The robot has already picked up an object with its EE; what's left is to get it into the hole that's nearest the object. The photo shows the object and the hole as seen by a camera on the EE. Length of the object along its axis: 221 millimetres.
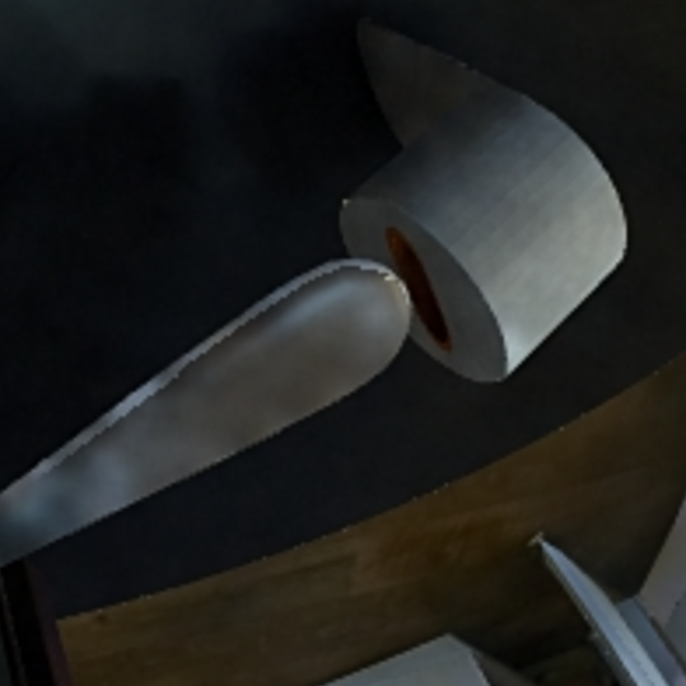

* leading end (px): (405, 289)
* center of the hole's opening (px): (420, 292)
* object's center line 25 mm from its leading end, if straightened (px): (272, 408)
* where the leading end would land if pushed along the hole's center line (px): (447, 251)
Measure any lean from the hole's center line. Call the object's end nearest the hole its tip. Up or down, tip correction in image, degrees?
Up 11°
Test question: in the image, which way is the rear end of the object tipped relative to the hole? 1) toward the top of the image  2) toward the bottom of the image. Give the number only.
1
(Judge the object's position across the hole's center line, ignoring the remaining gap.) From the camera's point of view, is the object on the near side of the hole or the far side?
The near side.
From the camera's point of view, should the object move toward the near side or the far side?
Toward the far side.
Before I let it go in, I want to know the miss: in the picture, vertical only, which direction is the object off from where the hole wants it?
Up
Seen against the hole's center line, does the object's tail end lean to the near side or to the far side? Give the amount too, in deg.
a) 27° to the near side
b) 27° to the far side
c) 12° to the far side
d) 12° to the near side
c
